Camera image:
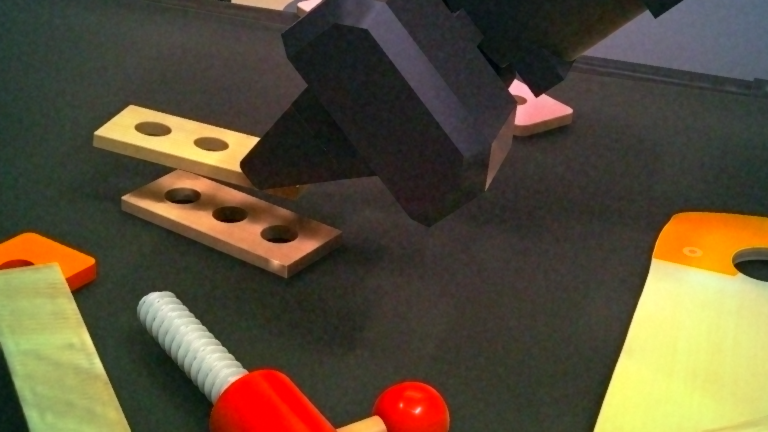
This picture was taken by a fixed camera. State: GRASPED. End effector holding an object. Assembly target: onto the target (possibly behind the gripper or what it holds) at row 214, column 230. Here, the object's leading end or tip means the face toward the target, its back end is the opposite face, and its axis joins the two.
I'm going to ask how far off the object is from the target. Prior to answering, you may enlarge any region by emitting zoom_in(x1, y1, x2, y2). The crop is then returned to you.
zoom_in(0, 10, 400, 410)
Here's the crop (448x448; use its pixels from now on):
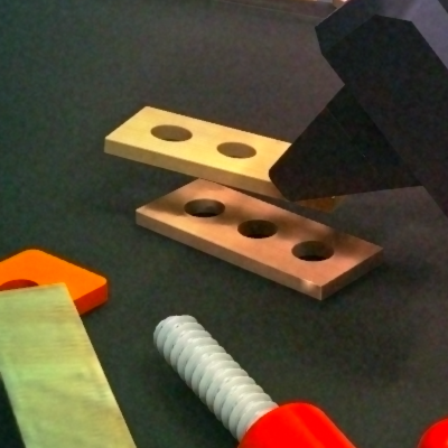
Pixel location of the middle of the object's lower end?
[234, 165]
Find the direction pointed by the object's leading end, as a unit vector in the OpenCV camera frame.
[-0.15, 0.89, 0.43]
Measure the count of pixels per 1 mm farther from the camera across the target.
1.6
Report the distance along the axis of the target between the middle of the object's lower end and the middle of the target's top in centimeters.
1.53 cm
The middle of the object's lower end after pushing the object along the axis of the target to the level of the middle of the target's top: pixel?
[234, 211]
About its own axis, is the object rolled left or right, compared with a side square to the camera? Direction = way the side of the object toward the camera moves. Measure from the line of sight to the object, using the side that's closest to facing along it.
left
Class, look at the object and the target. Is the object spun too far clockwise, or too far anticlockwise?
anticlockwise
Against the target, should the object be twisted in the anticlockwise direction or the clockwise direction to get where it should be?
clockwise
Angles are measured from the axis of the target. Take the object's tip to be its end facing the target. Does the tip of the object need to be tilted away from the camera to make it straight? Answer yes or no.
yes
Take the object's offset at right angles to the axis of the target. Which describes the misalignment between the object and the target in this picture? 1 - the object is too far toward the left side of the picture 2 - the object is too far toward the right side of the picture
1
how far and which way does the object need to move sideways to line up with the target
7.0 mm right
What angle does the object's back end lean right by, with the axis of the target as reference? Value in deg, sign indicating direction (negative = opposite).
+6
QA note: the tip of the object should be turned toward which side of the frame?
Right
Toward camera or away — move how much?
10.5 mm toward the camera.
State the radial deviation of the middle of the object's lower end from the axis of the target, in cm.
1.26
